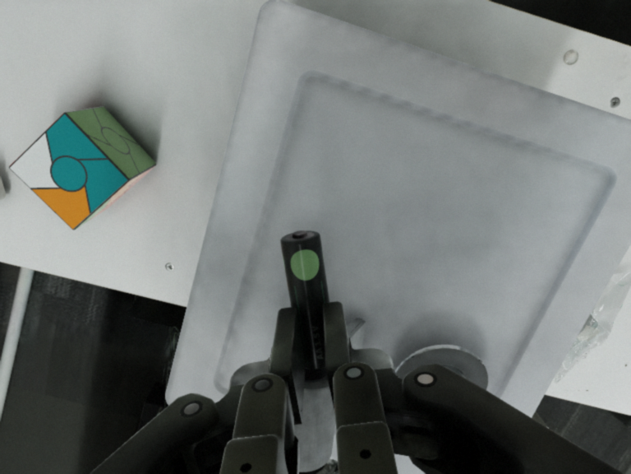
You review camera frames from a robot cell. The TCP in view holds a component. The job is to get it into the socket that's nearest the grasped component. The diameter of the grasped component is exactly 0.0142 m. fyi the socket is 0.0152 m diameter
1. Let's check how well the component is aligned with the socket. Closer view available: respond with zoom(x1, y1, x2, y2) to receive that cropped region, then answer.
zoom(180, 210, 410, 440)
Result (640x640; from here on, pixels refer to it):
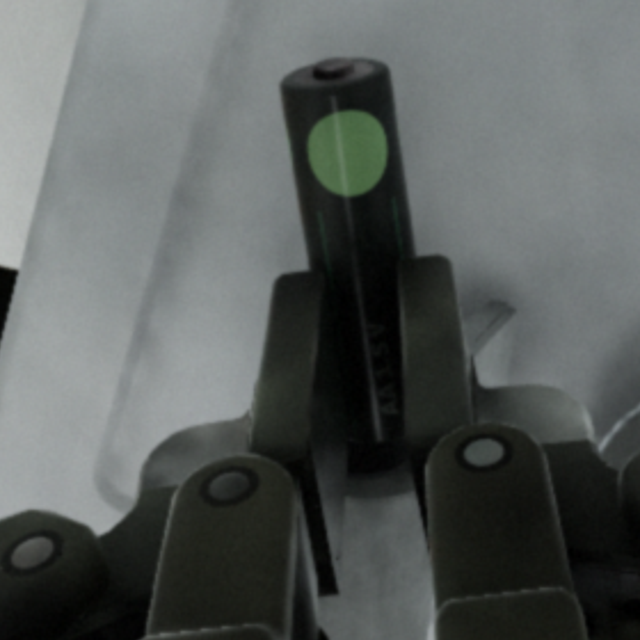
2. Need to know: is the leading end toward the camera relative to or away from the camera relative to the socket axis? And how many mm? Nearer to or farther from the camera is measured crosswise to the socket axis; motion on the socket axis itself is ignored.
0.5 mm away
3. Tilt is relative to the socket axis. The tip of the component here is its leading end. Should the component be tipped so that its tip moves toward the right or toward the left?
Its tip should move toward the left.
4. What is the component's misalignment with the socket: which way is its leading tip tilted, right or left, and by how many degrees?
Right, 13 degrees
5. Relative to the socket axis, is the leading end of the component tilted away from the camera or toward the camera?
toward
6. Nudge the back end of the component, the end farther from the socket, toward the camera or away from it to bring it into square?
Toward the camera
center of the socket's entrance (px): [358, 438]
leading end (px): [387, 418]
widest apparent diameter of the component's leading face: 105 px
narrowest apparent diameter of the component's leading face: 55 px
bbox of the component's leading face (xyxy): [335, 391, 438, 448]
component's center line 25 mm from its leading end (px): [361, 250]
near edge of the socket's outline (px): [354, 473]
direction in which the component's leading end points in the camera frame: [0.14, 0.95, 0.27]
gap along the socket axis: 3.3 mm
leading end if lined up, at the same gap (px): [360, 417]
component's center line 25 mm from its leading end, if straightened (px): [405, 254]
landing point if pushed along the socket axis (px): [384, 439]
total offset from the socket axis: 3.6 mm
